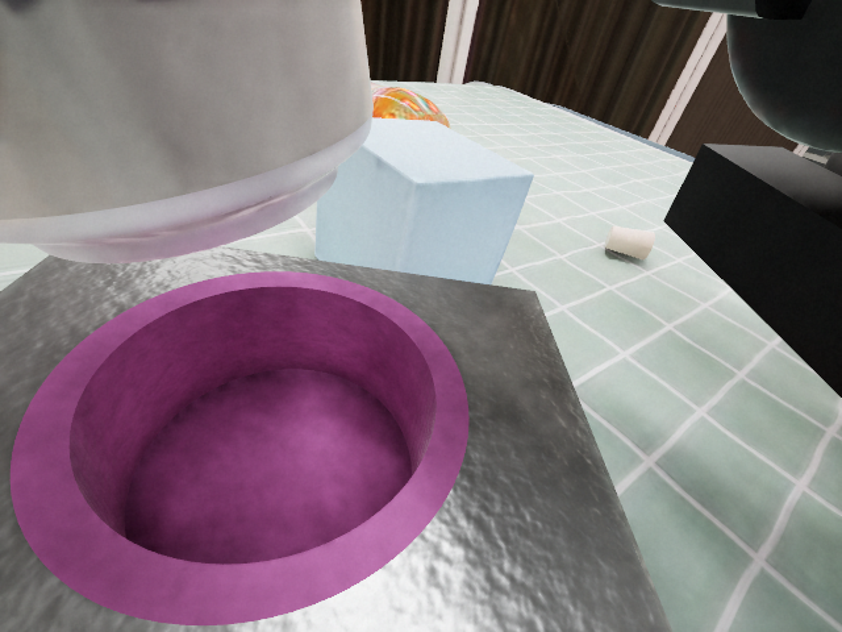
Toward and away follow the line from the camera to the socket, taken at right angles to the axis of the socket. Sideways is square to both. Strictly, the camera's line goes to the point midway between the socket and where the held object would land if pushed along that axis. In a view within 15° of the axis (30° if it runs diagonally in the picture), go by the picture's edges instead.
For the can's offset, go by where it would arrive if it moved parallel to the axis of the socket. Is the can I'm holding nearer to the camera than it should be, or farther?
It's farther than it should be.
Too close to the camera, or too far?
Too far.
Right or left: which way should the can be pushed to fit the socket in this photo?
It should be pushed to the right.
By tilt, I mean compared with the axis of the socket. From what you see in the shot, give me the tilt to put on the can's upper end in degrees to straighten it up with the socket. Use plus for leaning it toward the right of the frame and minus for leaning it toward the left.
13°
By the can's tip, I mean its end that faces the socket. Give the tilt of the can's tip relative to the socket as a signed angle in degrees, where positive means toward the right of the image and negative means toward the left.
+13°
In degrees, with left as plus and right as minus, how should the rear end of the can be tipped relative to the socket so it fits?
-13°
